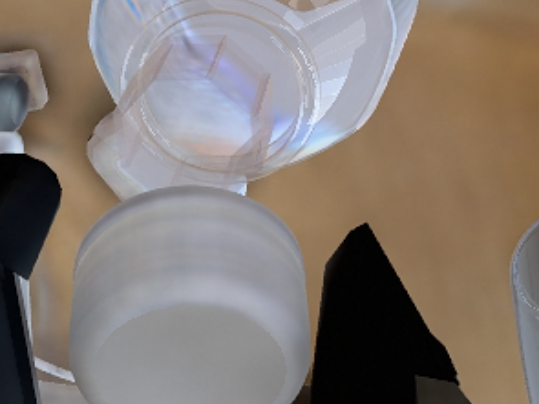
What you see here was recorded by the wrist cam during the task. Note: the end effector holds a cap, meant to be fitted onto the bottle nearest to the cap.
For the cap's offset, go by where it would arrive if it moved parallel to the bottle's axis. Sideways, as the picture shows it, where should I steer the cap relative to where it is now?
Further left

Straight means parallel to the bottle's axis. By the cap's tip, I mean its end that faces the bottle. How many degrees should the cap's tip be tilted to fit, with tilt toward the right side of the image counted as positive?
13°

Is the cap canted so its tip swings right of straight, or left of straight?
Left

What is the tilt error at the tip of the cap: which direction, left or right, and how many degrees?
Left, 13°

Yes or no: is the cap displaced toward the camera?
No

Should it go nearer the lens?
Yes

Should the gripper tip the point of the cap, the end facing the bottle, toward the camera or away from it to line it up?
Away from it

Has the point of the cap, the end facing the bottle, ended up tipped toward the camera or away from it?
Toward the camera
